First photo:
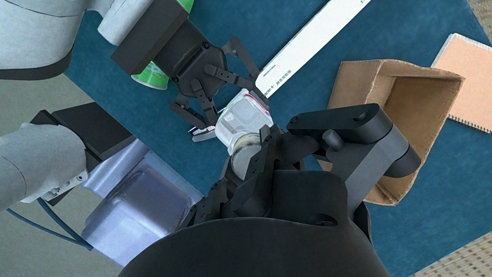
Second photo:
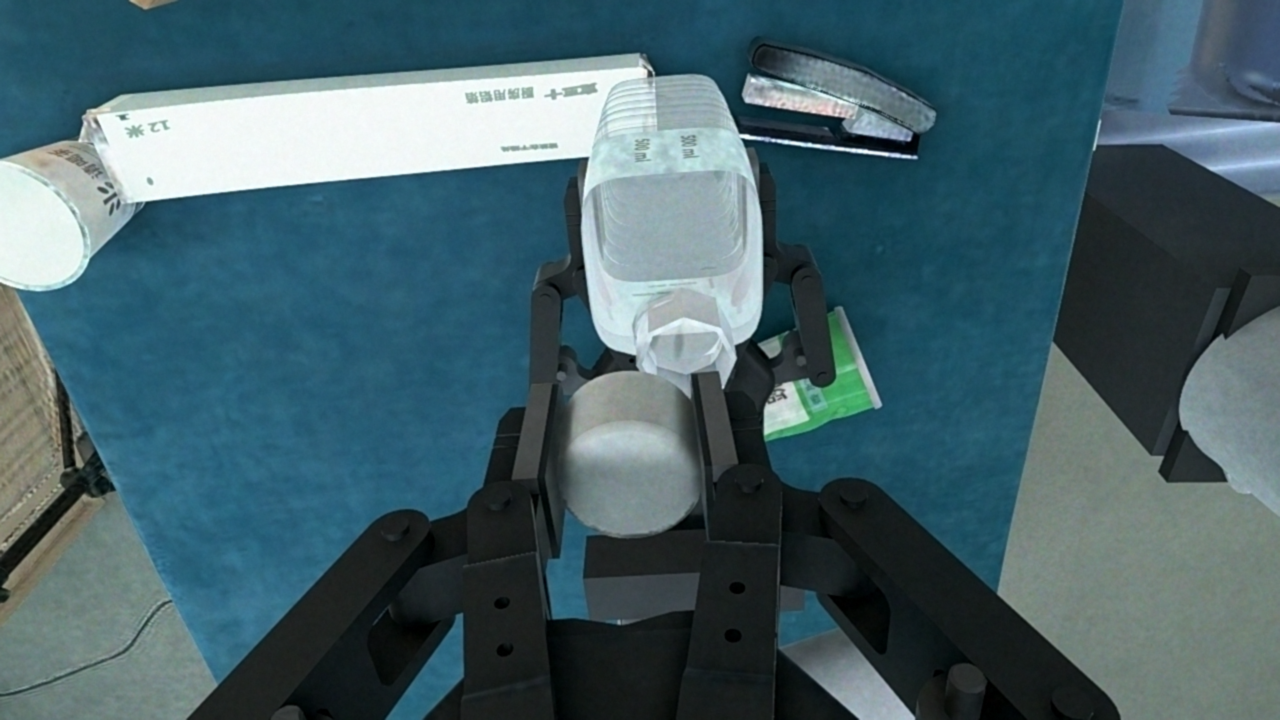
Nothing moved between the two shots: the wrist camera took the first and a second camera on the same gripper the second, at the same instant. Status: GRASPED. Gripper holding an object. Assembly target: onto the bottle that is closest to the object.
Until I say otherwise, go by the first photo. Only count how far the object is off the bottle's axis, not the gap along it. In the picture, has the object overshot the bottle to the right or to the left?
It has overshot to the right.
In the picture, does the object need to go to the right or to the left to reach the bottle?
It needs to go to the left.
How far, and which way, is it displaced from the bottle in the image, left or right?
10.1 mm right
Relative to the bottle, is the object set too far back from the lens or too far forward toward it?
Too far forward toward the lens, 10.5 mm.
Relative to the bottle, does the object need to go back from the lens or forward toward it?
Back from the lens, 10.5 mm.
